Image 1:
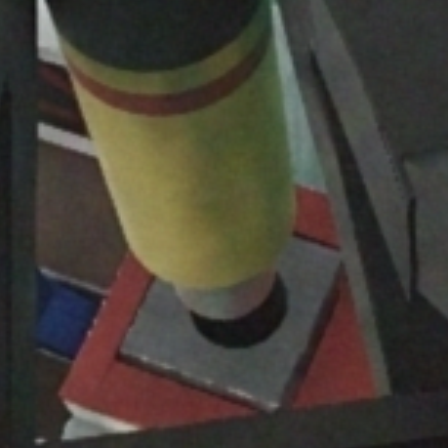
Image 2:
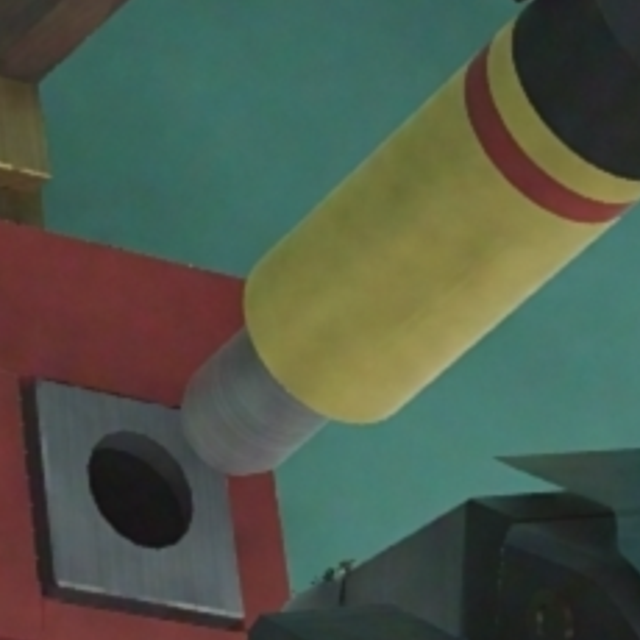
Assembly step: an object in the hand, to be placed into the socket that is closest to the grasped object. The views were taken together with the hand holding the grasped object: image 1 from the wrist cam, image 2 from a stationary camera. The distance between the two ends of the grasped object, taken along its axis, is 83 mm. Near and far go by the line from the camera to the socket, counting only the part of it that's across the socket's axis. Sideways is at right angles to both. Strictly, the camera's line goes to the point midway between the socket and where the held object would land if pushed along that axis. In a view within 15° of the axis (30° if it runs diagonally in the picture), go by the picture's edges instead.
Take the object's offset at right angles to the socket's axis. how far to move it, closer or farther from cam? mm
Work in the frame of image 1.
farther, 2.7 mm

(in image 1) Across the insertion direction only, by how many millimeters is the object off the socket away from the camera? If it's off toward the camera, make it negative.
-2.7 mm

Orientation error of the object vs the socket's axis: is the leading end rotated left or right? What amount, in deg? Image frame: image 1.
Left, 5 degrees

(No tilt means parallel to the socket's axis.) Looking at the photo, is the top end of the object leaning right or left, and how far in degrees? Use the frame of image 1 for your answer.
Right, 5°
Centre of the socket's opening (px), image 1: (238, 303)
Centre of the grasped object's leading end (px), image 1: (226, 281)
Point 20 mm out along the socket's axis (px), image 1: (213, 244)
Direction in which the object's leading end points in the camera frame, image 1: [0.05, 0.44, 0.90]
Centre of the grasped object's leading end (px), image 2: (223, 430)
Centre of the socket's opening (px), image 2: (140, 489)
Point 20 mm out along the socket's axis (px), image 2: (243, 415)
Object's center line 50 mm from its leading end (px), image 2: (483, 194)
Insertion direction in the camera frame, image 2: [-0.61, 0.44, 0.67]
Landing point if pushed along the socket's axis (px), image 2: (155, 480)
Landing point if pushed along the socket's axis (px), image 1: (242, 319)
